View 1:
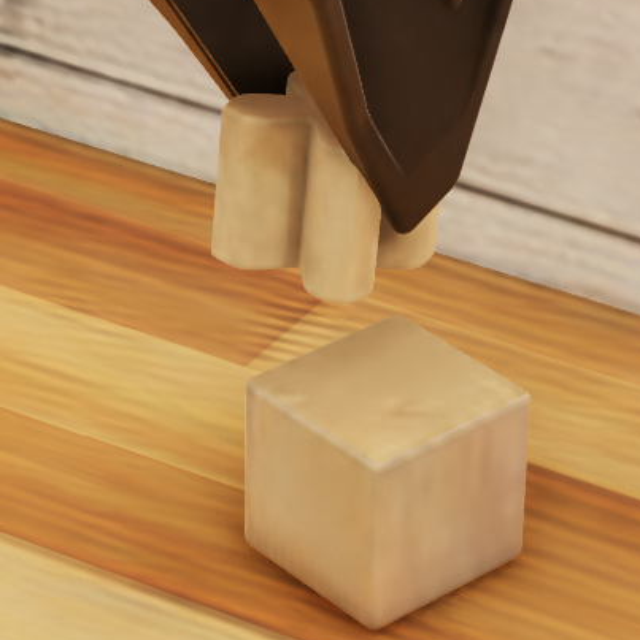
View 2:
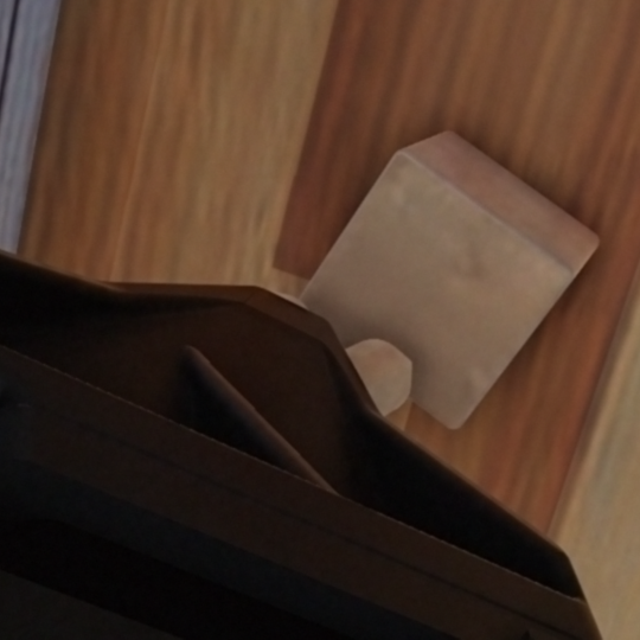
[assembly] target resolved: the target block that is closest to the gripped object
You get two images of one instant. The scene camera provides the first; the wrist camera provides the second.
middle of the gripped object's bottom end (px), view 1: x=322, y=257

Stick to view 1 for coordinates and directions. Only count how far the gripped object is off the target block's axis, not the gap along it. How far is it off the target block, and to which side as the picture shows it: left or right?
10.0 mm to the left

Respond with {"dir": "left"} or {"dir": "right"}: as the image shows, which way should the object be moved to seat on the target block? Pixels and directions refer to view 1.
{"dir": "right"}

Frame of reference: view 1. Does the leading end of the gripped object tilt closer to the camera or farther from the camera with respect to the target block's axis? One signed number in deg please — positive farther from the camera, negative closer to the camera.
-5

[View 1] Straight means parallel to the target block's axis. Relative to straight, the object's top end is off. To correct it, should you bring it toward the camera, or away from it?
toward

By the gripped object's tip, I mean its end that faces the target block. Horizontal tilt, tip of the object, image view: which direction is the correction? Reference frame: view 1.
Right

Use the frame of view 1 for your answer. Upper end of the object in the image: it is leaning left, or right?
right
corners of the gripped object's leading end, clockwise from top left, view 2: x=264, y=281, x=425, y=354, x=367, y=519, x=215, y=441
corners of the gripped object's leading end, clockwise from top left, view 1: x=200, y=258, x=298, y=205, x=442, y=257, x=349, y=313
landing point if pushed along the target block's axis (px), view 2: x=341, y=377
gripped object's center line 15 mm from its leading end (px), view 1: x=331, y=165
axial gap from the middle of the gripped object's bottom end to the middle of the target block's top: 11.8 mm
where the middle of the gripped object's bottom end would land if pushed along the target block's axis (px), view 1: x=321, y=325
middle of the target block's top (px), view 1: x=388, y=383

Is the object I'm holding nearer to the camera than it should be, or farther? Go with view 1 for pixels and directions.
It's farther than it should be.

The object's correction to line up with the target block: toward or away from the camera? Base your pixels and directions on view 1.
Toward
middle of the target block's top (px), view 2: x=426, y=293
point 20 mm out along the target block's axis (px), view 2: x=386, y=326
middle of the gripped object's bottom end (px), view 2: x=315, y=399
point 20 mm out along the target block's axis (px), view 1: x=392, y=265

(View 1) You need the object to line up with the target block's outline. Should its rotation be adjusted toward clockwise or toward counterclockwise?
It should be adjusted toward clockwise.

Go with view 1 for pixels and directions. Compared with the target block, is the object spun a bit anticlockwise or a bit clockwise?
anticlockwise
